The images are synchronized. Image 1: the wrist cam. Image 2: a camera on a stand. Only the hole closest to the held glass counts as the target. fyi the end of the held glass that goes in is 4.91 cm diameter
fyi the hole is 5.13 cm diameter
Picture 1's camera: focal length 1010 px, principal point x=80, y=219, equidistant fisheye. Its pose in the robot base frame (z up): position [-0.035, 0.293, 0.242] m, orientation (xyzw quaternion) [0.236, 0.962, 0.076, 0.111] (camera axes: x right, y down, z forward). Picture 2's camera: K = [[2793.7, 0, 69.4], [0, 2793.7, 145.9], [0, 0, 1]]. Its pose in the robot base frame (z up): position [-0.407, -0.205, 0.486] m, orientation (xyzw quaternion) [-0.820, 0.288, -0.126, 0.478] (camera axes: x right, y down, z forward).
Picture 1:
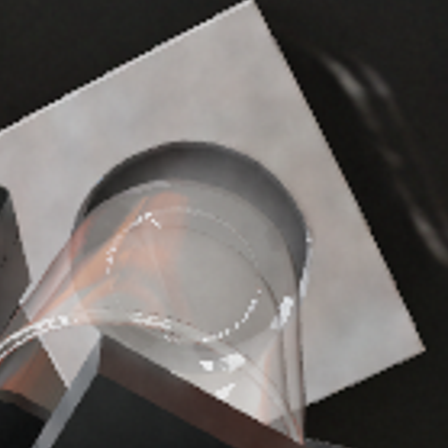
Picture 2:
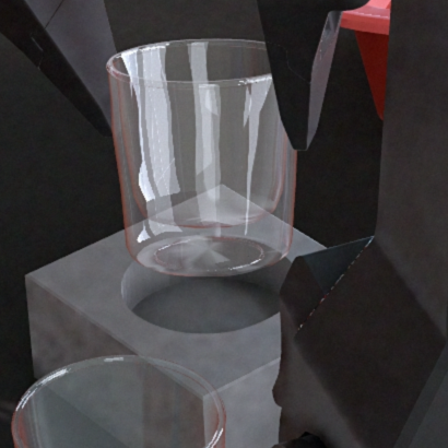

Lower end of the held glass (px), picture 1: x=183, y=275
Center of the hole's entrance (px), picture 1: x=189, y=260
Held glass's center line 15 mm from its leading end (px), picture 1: x=171, y=315
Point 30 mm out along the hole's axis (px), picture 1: x=177, y=299
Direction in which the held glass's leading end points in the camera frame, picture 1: [0.23, -0.46, 0.86]
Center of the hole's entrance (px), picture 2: x=209, y=283
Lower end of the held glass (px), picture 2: x=209, y=256
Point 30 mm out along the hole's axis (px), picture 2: x=204, y=195
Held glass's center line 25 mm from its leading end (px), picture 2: x=207, y=173
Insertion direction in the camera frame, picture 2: [0.07, 0.86, 0.51]
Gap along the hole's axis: 8.4 mm
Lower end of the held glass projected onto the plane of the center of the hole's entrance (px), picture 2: x=210, y=280
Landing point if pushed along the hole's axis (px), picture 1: x=186, y=265
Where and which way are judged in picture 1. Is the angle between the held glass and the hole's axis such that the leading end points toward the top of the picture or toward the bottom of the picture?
Up
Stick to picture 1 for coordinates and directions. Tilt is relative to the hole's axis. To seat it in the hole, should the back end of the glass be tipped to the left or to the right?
right
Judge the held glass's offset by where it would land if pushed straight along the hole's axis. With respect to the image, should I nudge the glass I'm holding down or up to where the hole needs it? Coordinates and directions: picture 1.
up
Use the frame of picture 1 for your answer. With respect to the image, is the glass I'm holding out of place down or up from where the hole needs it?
down
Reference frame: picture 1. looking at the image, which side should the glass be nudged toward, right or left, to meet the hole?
right
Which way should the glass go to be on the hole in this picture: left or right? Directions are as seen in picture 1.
right
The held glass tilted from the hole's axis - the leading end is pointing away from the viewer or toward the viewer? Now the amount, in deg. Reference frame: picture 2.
Toward, 16 degrees
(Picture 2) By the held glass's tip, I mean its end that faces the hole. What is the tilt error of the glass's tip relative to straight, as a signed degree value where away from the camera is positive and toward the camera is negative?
-16°
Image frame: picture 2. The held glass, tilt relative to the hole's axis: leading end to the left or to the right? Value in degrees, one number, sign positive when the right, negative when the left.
-1
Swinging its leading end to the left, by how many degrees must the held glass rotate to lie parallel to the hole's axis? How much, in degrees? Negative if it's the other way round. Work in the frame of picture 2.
-1
